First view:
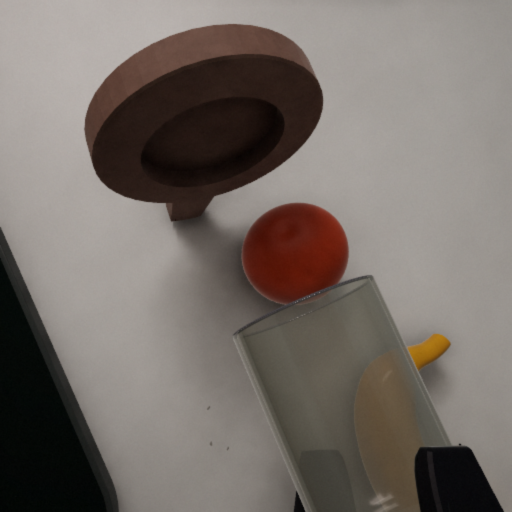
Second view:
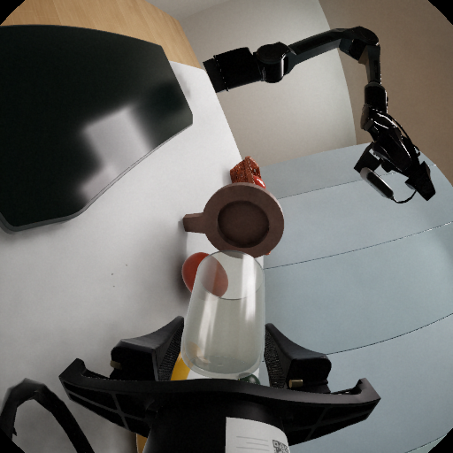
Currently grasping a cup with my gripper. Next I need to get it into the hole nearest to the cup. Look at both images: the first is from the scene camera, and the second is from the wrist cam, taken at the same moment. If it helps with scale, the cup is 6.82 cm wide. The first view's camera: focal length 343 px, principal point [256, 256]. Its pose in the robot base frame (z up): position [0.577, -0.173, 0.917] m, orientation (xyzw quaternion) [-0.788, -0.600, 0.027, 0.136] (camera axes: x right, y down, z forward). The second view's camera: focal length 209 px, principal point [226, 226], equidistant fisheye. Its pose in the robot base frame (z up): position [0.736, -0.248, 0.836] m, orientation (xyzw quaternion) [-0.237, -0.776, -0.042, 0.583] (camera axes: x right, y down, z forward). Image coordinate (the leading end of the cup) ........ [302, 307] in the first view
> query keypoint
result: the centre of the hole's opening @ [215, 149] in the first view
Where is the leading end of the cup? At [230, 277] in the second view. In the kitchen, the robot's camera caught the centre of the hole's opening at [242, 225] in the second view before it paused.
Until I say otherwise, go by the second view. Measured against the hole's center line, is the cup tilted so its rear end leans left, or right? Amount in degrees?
right, 6 degrees
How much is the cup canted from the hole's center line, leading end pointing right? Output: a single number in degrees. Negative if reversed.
-6
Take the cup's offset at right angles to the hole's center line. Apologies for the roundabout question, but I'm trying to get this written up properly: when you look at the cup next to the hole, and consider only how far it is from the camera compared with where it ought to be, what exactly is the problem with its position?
It's too far from the camera
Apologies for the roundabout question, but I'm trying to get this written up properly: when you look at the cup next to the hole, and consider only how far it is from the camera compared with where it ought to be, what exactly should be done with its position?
Move it closer to the camera
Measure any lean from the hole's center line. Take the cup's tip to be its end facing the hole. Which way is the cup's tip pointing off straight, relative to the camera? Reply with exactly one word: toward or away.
away
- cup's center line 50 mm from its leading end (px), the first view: [351, 419]
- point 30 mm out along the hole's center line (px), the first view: [235, 206]
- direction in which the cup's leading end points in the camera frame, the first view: [-0.37, -0.88, 0.29]
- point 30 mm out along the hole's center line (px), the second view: [239, 237]
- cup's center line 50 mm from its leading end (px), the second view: [226, 316]
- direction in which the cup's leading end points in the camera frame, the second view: [0.08, -0.47, 0.88]
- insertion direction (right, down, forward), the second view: [0.19, -0.47, 0.86]
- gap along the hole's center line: 83 mm
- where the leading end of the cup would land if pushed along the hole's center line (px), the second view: [241, 235]
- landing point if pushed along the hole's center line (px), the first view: [242, 149]
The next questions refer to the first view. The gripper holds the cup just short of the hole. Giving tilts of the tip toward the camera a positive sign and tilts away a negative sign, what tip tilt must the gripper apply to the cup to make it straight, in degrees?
+5°
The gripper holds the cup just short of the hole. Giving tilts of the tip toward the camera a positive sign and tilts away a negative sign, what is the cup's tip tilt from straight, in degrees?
-5°
